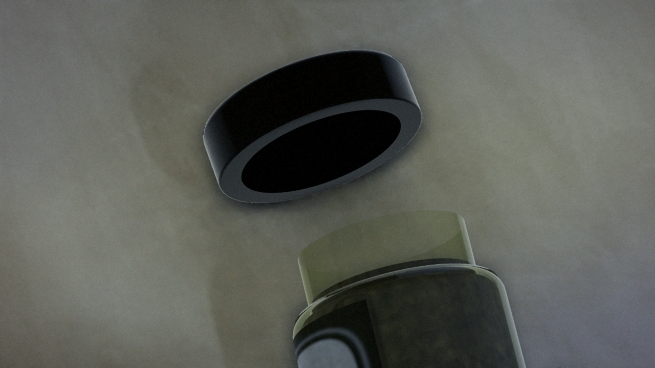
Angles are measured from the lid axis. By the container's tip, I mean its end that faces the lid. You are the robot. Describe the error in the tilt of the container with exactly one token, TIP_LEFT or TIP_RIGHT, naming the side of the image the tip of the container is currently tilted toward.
TIP_RIGHT
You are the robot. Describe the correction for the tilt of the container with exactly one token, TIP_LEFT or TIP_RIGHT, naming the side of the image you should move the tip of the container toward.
TIP_LEFT
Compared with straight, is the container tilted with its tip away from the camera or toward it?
It's tilted with its tip toward the camera.
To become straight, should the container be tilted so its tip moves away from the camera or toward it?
It should be tilted so its tip moves away from the camera.
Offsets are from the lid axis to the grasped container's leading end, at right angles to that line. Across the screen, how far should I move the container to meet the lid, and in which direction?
5 mm to the left
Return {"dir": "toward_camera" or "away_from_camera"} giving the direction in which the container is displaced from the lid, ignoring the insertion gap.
{"dir": "toward_camera"}
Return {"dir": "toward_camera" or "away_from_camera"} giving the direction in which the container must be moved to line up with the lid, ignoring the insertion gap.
{"dir": "away_from_camera"}
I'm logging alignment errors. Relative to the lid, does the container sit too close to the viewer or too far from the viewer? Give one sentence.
It sits too close to the viewer.
